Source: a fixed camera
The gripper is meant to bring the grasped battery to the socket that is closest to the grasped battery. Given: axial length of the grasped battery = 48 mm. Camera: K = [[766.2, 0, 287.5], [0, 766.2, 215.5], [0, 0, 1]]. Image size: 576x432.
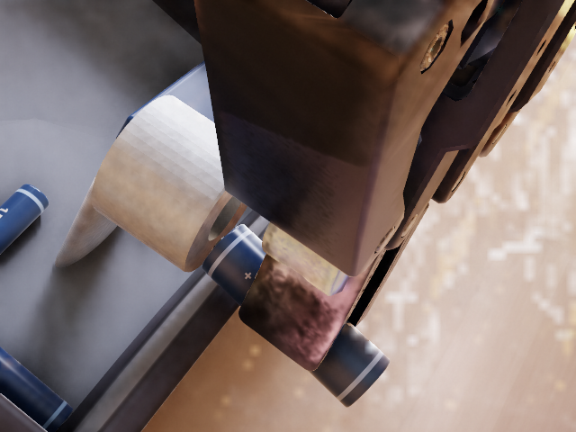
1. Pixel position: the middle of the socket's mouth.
x=226, y=215
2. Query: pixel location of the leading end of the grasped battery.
x=219, y=243
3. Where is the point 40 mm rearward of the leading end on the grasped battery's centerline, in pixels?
x=343, y=360
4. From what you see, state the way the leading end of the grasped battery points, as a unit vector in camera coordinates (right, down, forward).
[-0.73, -0.66, 0.18]
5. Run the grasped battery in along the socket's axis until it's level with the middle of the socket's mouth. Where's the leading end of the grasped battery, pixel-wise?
x=207, y=235
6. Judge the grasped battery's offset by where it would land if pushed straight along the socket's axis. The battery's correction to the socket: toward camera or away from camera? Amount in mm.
Away from camera, 5 mm.
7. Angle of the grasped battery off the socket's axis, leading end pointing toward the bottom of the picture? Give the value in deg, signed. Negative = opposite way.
-9
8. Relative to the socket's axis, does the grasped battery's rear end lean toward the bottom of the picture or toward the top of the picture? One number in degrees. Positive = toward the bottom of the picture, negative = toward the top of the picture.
9
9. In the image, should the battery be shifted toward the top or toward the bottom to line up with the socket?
Toward the top
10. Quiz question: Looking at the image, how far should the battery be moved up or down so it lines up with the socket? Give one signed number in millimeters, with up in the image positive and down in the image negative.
+7 mm
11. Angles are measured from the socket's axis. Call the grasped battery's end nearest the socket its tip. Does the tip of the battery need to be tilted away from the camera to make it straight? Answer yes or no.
no
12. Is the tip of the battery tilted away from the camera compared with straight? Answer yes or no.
yes
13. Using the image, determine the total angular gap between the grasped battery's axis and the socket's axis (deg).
9 degrees
